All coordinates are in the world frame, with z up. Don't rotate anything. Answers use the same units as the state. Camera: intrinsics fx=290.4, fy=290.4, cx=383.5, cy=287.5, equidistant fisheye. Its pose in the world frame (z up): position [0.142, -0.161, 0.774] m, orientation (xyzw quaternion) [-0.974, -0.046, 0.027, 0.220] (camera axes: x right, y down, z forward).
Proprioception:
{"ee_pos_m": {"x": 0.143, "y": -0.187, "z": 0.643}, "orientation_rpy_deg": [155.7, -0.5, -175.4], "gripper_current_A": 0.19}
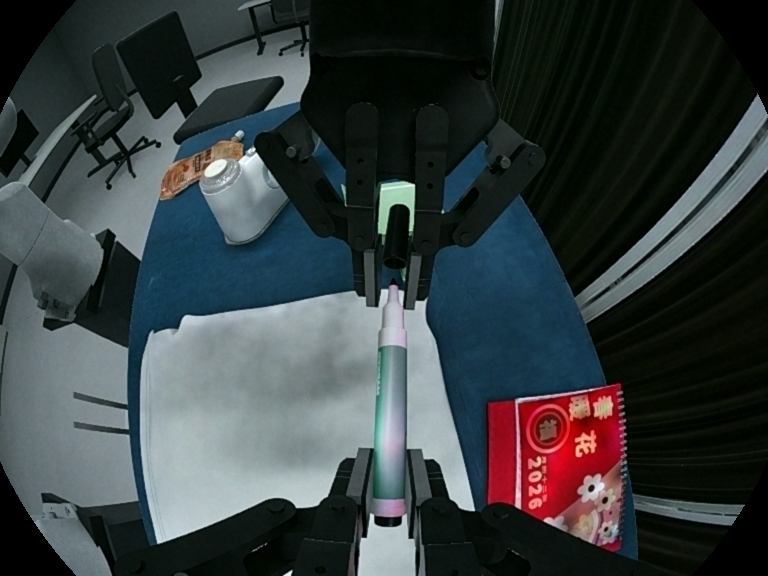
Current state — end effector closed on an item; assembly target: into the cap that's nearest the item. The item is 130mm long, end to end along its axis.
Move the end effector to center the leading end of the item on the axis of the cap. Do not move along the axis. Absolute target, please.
{"x": 0.143, "y": -0.187, "z": 0.643}
